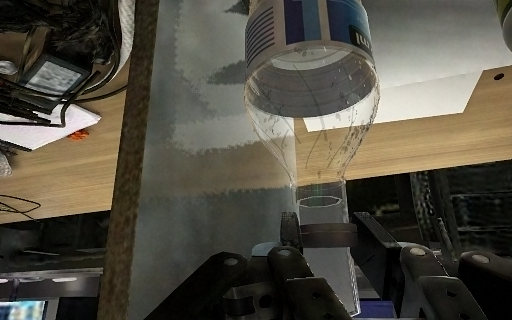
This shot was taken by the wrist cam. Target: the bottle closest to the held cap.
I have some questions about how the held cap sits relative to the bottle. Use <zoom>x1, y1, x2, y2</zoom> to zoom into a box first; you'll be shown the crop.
<zoom>270, 170, 370, 270</zoom>
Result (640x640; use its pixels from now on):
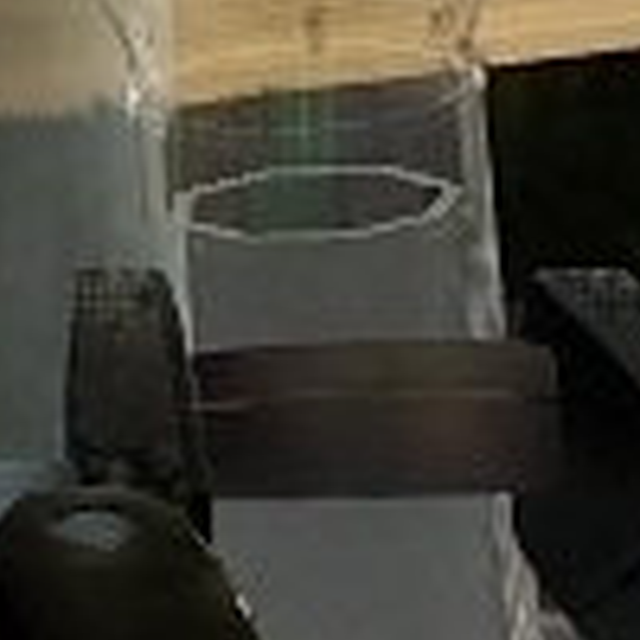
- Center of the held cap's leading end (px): (360, 355)
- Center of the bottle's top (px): (312, 205)
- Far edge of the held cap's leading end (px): (360, 367)
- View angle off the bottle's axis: 76 degrees
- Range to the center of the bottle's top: 16.5 cm
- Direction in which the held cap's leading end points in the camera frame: [-0.02, -0.97, 0.25]
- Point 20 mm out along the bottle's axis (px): (336, 495)
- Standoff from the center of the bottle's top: 10.0 mm
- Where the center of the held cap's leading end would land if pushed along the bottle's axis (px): (347, 216)
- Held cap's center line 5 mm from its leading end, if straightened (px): (366, 427)
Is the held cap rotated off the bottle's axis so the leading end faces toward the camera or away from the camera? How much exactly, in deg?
Toward, 6 degrees
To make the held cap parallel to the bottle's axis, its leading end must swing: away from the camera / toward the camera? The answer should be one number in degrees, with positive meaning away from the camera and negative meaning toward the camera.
6
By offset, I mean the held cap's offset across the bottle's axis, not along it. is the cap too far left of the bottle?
no
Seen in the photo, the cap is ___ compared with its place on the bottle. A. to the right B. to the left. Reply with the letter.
A
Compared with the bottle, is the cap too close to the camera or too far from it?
Too far
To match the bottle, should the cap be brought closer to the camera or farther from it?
Closer
